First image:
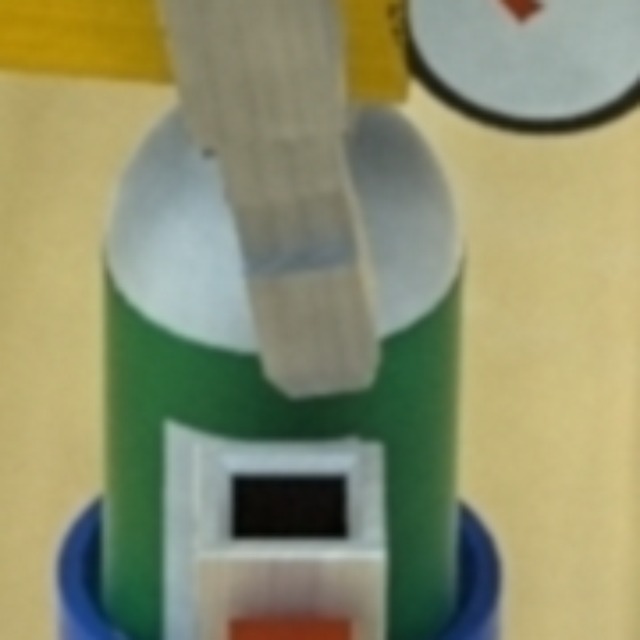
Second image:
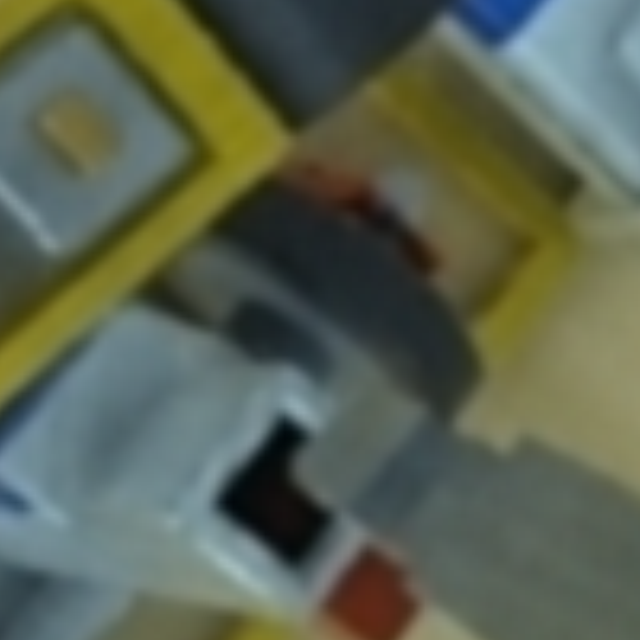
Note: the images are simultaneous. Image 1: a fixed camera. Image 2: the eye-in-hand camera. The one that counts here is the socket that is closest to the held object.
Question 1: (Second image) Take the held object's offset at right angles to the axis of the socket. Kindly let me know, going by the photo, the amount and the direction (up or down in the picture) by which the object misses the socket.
Up, 3.6 mm

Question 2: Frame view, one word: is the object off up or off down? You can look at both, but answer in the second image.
up

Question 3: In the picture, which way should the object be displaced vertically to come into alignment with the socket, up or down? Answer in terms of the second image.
Down

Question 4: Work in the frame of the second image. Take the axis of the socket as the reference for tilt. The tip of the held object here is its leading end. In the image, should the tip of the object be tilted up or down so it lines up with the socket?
down
